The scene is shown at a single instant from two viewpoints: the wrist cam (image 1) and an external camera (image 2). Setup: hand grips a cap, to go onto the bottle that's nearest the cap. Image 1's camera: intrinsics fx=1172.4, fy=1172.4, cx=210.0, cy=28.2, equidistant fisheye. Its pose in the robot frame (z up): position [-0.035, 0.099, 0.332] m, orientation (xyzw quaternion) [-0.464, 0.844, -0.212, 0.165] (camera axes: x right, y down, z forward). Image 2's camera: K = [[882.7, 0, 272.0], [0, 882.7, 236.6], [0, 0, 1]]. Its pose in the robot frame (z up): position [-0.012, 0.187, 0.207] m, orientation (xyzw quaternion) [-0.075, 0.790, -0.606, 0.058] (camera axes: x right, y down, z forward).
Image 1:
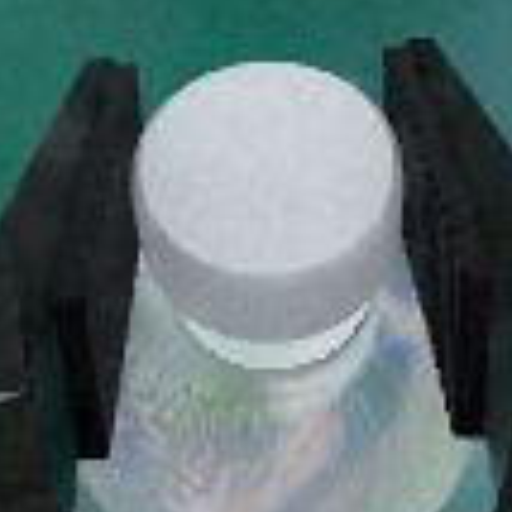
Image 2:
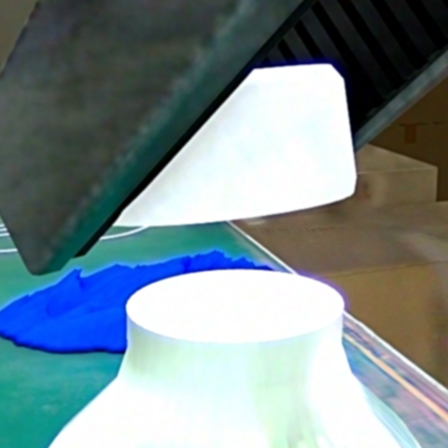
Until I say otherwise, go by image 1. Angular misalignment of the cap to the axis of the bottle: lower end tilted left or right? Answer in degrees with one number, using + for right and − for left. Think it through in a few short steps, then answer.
Lower end at [270, 228]
10 mm back along its center line: [268, 191]
If it were straight, that would be at [267, 201]
The difference has a component of 1.7 px right
At about 7.65 px/mm, that's 1.7 / 7.65 = 0.2 mm
Its top leans asin(0.2 / 10) = 1° that way, so its lower end points left
Answer: -1
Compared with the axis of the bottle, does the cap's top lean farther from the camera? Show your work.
If it were straight, the cap would be seen about 21° from end-on
It's seen about 30° from end-on
Its top leans 30 - 21 = 9° farther from the camera, so its lower end points closer to the camera
Answer: Yes
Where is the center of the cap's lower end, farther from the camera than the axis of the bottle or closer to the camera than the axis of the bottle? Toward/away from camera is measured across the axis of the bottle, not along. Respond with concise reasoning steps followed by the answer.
Image 1: lower end at [270, 228], bottle at [273, 272]
Image 2: lower end at [225, 204], bottle at [235, 302]
Let g be the gap along the axis, d the offset away from image 1's camera, and s the offset to the right in image 1
s ≈ 0.2 mm
In image 1 it looks 6.0 mm out along the axis: 0.32 g + 0.95 d = 6.0
In image 2 it looks 13.4 mm out along the axis: 0.94 g + 0.21 d + 0.25 s = 13.4
Solving: g = 13.8 mm, d = 1.7 mm
Answer: Farther
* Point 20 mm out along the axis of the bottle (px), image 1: [268, 223]
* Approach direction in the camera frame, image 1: [0.08, 0.51, 0.86]
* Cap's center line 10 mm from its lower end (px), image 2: [217, 130]
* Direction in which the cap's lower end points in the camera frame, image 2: [0.11, 0.98, 0.15]
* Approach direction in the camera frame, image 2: [0.00, 0.97, 0.26]
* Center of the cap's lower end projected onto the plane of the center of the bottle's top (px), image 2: [227, 299]
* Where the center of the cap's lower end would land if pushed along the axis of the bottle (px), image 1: [273, 261]
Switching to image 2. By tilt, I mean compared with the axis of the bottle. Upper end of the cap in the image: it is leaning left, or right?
left
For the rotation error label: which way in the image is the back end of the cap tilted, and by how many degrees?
Left, 6°
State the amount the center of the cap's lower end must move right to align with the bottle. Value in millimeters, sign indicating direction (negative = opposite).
1.1
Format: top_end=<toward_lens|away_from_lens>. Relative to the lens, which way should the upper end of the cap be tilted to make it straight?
top_end=toward_lens
